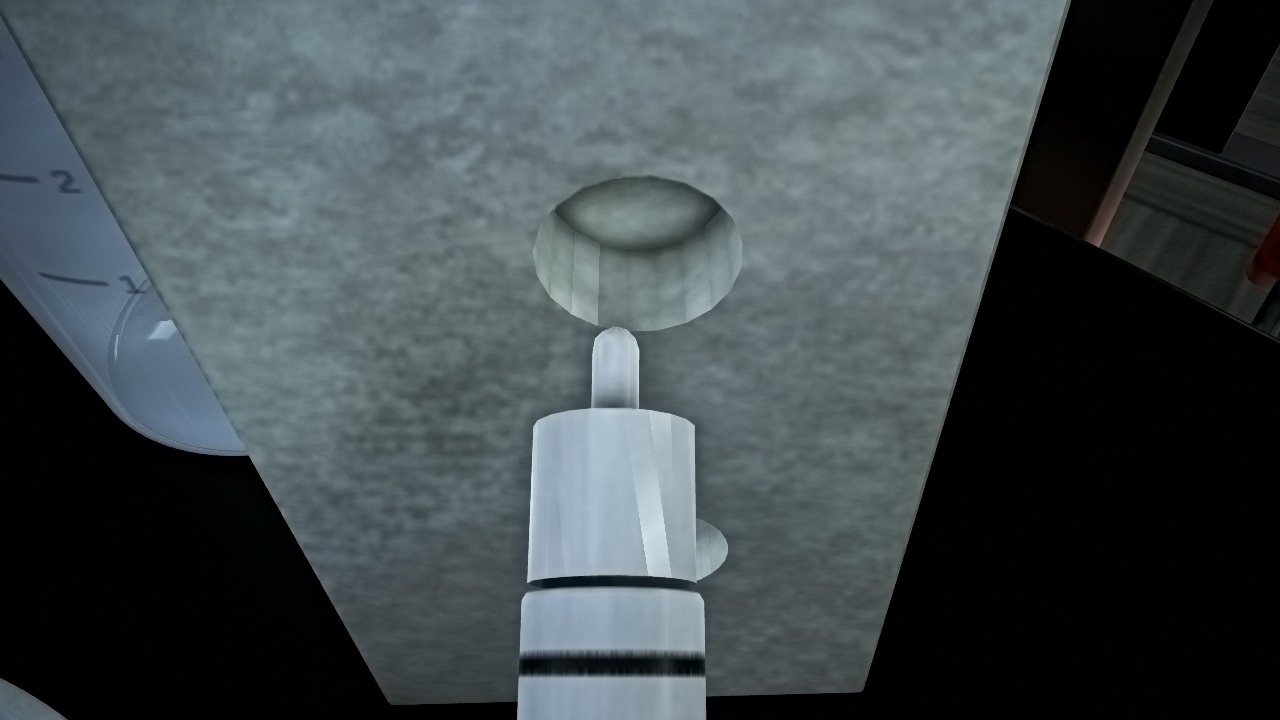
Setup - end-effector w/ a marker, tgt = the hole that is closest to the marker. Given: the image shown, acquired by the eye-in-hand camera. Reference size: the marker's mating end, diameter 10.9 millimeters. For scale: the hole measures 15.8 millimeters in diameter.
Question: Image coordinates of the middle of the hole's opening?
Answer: x=638, y=259

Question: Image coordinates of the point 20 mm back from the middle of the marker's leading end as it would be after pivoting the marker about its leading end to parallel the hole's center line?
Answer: x=613, y=581

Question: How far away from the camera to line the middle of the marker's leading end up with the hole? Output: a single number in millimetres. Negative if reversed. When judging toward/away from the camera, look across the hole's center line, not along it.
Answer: 0

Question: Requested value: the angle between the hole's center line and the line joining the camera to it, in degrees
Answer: 42 deg

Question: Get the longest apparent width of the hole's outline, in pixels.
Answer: 209 px

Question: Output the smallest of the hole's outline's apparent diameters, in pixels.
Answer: 156 px

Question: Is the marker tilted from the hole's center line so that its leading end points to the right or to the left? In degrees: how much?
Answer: Right, 1 deg

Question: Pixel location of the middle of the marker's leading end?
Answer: x=616, y=328

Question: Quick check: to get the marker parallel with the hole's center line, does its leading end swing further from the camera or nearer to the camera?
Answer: Further

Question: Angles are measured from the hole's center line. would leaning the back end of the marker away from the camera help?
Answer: no

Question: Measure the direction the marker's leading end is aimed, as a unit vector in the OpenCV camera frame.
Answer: [0.00, -0.95, 0.31]

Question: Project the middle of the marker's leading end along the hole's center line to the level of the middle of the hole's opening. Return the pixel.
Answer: x=616, y=254
